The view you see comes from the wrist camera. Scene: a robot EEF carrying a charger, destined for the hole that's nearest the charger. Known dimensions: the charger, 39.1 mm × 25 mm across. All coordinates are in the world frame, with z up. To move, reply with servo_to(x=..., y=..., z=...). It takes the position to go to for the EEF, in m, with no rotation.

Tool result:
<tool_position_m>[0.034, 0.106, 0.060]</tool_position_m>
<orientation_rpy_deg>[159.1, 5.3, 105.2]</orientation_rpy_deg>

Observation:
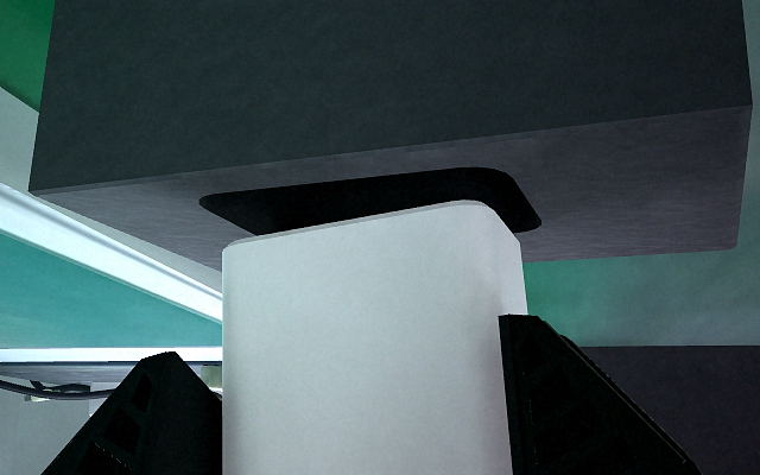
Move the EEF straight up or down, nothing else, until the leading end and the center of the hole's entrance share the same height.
servo_to(x=0.034, y=0.106, z=0.056)
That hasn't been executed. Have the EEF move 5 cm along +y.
servo_to(x=0.034, y=0.156, z=0.060)
